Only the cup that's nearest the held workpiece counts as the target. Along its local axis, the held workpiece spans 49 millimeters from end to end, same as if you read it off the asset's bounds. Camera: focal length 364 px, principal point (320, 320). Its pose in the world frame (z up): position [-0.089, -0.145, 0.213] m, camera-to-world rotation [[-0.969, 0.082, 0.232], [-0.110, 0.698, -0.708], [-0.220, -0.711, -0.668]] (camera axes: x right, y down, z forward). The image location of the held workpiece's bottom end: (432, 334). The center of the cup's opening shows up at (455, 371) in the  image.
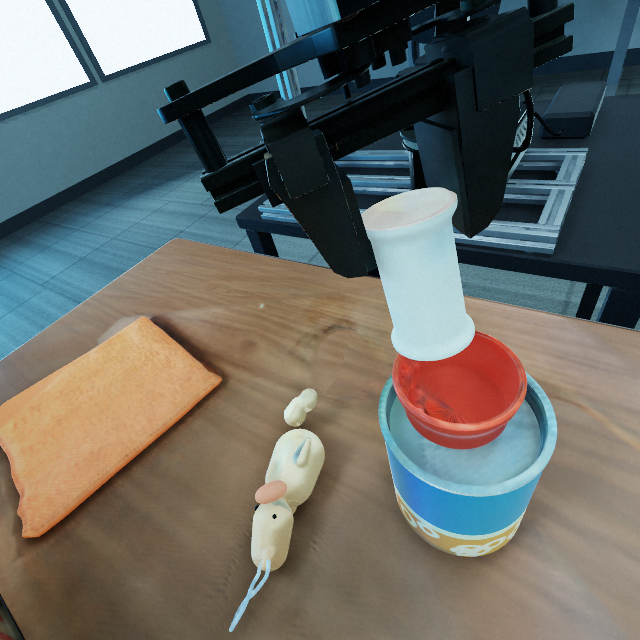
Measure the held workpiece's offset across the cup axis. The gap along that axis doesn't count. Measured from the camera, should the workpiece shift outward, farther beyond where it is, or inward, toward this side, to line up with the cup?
Inward

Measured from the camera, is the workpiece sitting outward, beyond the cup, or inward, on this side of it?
Outward

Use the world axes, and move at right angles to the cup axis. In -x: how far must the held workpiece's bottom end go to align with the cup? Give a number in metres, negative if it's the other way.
0.0077

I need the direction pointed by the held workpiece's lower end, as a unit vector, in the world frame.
[-0.13, 0.15, -0.98]

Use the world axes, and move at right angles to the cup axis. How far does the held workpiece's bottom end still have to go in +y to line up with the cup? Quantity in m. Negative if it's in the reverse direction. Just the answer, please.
0.0062

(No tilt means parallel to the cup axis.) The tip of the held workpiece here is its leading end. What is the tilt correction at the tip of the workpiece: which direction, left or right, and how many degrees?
Left, 9°

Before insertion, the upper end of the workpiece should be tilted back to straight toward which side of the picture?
Right

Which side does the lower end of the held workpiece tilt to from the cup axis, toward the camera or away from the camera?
Toward

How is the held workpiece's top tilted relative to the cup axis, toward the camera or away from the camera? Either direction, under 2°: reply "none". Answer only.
Away

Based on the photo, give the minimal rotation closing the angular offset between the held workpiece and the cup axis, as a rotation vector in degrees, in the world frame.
[-9, -7, 0]
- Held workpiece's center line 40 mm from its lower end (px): (410, 235)
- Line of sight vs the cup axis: 38°
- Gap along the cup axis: 0.0147 m
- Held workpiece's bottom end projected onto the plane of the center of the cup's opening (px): (432, 360)
